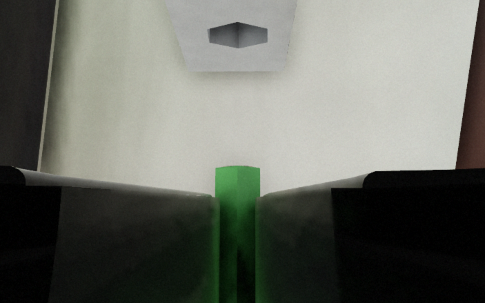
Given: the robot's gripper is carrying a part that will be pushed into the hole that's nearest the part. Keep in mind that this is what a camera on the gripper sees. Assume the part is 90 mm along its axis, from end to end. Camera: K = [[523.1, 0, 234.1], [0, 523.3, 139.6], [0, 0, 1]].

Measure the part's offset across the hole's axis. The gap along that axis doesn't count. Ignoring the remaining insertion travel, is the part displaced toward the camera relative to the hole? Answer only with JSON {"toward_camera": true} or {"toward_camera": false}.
{"toward_camera": true}
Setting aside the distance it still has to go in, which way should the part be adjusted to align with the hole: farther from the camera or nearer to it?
Farther
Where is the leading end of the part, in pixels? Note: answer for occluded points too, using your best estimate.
(238, 168)
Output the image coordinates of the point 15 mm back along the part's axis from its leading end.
(237, 268)
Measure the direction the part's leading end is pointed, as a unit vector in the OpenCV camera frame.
[0.01, -0.97, 0.22]
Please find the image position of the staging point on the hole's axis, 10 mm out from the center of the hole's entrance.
(237, 93)
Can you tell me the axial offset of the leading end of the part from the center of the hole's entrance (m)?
0.0227 m
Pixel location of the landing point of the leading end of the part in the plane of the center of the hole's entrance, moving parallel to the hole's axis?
(238, 31)
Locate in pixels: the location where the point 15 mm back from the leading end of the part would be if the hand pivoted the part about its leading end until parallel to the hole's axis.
(237, 268)
